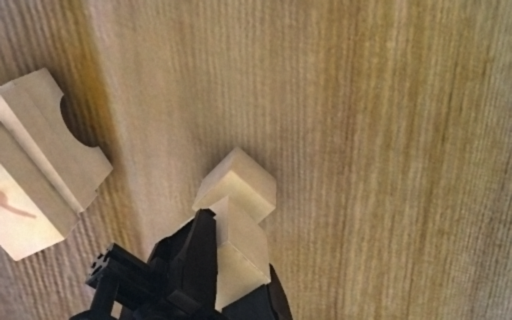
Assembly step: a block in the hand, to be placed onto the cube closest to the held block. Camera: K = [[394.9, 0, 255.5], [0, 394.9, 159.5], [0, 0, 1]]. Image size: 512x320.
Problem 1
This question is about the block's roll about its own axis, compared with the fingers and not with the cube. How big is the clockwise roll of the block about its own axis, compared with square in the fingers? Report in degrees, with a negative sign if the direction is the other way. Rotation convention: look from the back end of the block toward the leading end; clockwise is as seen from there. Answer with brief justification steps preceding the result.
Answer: Across its leading end, its midline runs from (199,243) to (248,213)
Square in the fingers, that would run from (200,244) to (246,211)
So it's rolled about 5° clockwise
Answer: 5

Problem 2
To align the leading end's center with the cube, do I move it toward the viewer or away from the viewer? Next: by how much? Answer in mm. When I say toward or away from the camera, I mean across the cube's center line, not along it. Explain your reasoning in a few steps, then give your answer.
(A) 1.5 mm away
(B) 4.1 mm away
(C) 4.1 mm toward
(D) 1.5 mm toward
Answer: Leading end at (223,228), cube at (233,208)
Gap along the axis ≈ 12.3 mm
Pushed straight on, it lands at (226,214)
Its miss has a component of 7.1 px away from the viewer
Scale that way ≈ 1.73 px/mm
Offset = 7.1 / 1.73 = 4.1 mm
Answer: C

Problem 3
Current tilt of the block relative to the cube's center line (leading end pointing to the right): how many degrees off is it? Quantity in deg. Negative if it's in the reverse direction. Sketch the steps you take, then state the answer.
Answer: Leading end at (223,228)
20 mm back along its center line: (222,260)
If it were straight, that would be at (217,256)
The difference has a component of 6.4 px to the right
At about 2.39 px/mm, that's 6.4 / 2.39 = 2.7 mm
Its back end leans asin(2.7 / 20) = 8° that way, so its leading end points to the left
Answer: -8

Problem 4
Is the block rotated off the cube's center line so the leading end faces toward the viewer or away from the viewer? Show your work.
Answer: Leading end at (223,228)
20 mm back along its center line: (222,260)
If it were straight, that would be at (217,256)
The difference has a component of 3.8 px away from the viewer
At about 1.9 px/mm, that's 3.8 / 1.9 = 2.0 mm
Its back end leans asin(2.0 / 20) = 6° that way, so its leading end points toward the viewer
Answer: toward

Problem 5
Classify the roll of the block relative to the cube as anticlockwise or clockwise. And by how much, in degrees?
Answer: clockwise, 11 deg

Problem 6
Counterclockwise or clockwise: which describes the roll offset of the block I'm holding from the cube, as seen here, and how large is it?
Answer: Clockwise, 11°.

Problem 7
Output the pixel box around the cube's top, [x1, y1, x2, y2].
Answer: [190, 169, 276, 244]

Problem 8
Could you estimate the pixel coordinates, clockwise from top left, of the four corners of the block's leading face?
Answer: (178,225), (228,193), (266,232), (218,260)

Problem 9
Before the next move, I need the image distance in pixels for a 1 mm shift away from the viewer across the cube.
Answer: 1.7

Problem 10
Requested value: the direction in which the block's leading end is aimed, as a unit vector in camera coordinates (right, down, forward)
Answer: [-0.06, -0.53, 0.85]

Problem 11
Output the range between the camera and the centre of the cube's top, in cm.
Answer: 19.4 cm

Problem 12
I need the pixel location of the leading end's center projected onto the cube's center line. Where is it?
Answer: (230,222)
